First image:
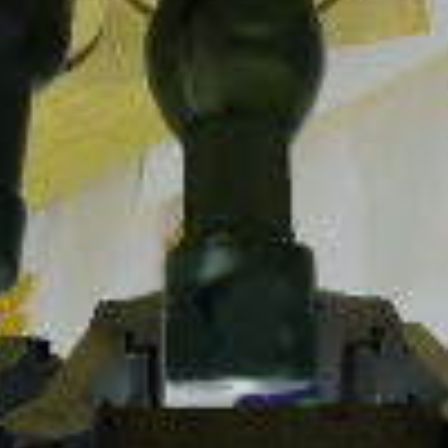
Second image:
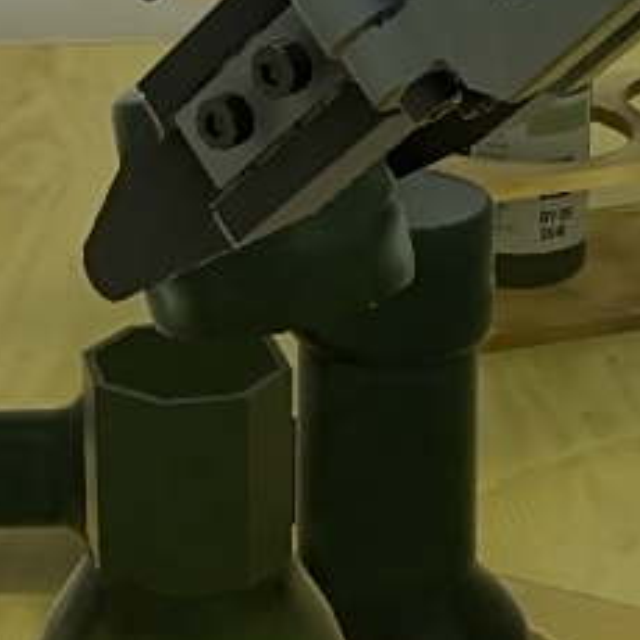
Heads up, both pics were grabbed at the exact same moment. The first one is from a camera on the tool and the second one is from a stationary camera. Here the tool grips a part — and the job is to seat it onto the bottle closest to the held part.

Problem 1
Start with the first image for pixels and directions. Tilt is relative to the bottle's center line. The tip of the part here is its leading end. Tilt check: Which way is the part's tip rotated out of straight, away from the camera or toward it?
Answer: The tip is rotated 15° toward the camera.

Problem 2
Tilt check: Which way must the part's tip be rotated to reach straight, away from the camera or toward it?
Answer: The tip must be rotated 15° away from the camera.

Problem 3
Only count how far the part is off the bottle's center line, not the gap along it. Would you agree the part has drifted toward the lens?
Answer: Yes

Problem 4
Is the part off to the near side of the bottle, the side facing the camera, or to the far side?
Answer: near

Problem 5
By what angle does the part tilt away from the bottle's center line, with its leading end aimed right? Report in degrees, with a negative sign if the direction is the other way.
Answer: 0

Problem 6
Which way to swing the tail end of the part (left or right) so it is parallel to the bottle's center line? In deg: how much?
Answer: 0°
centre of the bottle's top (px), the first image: x=240, y=242
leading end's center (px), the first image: x=239, y=250
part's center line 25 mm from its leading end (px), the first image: x=241, y=369
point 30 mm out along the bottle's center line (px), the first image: x=242, y=364
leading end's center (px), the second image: x=285, y=307
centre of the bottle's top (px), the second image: x=185, y=360
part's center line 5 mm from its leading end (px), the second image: x=276, y=266
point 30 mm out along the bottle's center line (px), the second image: x=181, y=129
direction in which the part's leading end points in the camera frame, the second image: [0.22, 0.97, 0.06]
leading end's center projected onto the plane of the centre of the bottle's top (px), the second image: x=286, y=392
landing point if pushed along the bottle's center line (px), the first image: x=238, y=206

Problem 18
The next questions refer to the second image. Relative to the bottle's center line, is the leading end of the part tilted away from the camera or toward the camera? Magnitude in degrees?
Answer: toward, 10°

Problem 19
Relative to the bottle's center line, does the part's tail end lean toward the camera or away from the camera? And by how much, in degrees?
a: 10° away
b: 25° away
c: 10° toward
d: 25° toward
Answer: a
